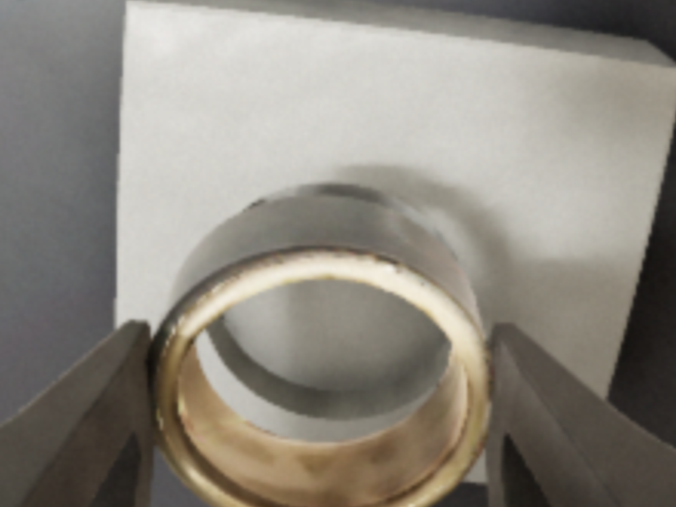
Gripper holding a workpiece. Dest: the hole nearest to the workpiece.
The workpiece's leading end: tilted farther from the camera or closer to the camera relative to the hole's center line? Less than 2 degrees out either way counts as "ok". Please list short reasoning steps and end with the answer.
Leading end at (321,341)
10 mm back along its center line: (321,379)
If it were straight, that would be at (315,378)
The difference has a component of 0.1 px farther from the camera
At about 6.35 px/mm, that's 0.1 / 6.35 = 0.0 mm
Its rear end leans asin(0.0 / 10) = 0° that way
=> ok

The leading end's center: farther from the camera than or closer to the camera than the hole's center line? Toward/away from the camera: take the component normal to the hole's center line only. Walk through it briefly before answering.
Leading end at (321,341), hole at (333,309)
Gap along the axis ≈ 28.7 mm
Pushed straight in, it lands at (335,258)
Its miss has a component of 49.8 px closer to the camera
Scale that way ≈ 5.2 px/mm
Offset = 49.8 / 5.2 = 9.6 mm
=> Closer
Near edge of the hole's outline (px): (353,182)
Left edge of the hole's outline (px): (199,287)
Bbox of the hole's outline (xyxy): [200, 183, 468, 419]
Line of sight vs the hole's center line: 28 degrees
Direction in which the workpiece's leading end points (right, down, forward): [0.00, -0.33, 0.94]
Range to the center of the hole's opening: 16.1 cm
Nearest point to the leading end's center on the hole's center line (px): (320,398)
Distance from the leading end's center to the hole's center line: 9.6 mm
